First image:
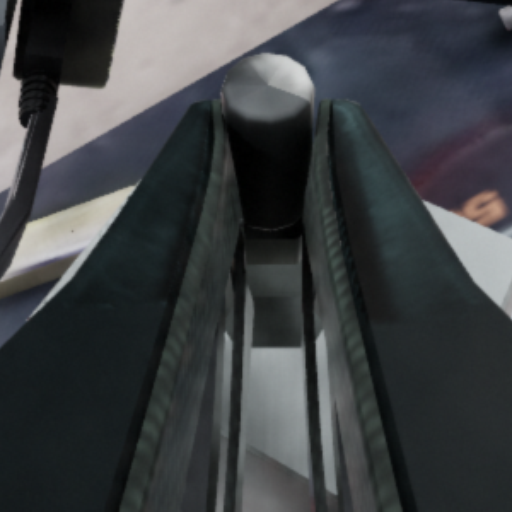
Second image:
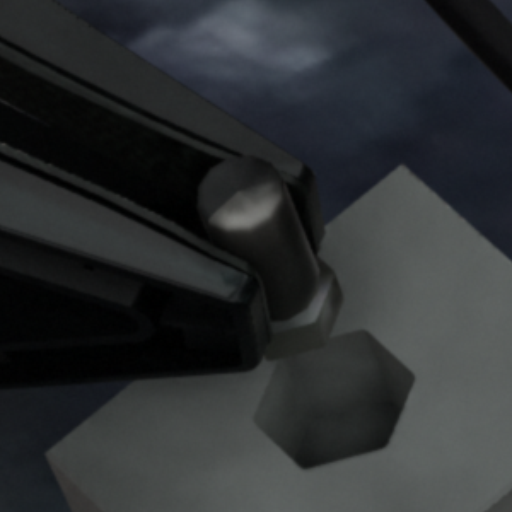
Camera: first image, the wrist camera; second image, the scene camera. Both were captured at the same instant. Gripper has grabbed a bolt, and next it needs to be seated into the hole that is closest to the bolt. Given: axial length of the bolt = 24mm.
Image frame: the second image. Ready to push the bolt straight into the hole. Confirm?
Yes. It's lined up and straight, so push it straight in.
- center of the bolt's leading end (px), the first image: (269, 229)
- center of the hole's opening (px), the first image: (272, 289)
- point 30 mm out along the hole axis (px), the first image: (267, 130)
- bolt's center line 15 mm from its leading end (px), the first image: (269, 143)
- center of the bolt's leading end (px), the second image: (291, 318)
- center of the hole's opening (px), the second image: (334, 398)
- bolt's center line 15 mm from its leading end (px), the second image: (257, 239)
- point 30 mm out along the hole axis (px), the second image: (273, 240)
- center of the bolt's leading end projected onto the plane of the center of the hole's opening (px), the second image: (320, 395)
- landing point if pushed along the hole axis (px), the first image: (271, 300)
